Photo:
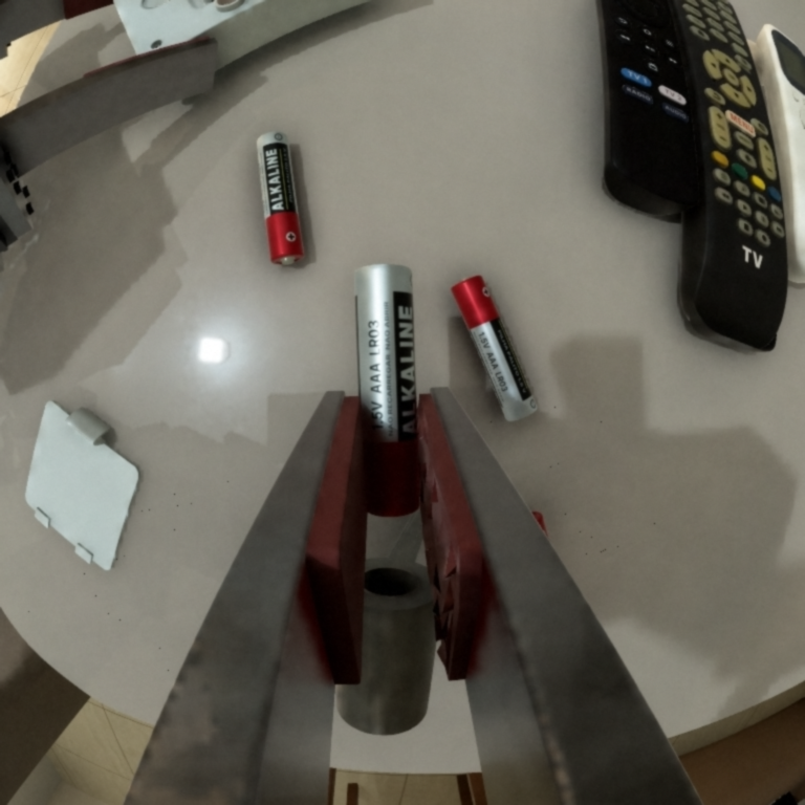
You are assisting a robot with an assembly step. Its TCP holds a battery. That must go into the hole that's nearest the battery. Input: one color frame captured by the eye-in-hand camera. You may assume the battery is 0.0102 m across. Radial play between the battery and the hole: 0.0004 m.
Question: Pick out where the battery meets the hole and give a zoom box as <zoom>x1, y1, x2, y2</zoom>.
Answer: <zoom>180, 260, 570, 650</zoom>
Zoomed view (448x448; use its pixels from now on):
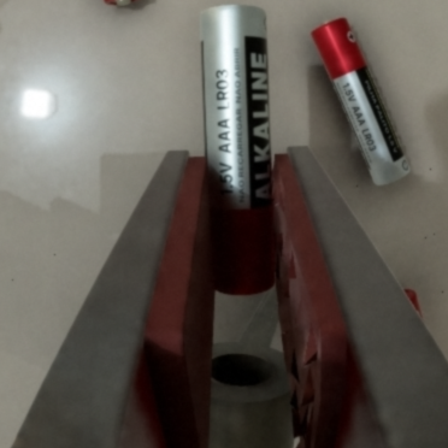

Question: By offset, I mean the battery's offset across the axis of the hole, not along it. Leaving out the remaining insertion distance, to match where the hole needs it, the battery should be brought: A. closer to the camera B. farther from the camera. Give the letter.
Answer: A

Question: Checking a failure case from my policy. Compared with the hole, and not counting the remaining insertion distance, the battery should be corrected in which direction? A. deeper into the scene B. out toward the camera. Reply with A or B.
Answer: B

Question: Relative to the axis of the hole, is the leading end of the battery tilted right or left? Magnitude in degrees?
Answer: Right, 6°
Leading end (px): [243, 291]
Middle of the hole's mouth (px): [239, 368]
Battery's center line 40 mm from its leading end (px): [233, 37]
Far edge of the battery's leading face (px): [244, 281]
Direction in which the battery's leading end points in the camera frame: [0.04, 0.99, 0.10]
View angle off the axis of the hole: 60°
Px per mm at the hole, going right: 6.1
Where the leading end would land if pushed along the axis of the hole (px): [239, 360]
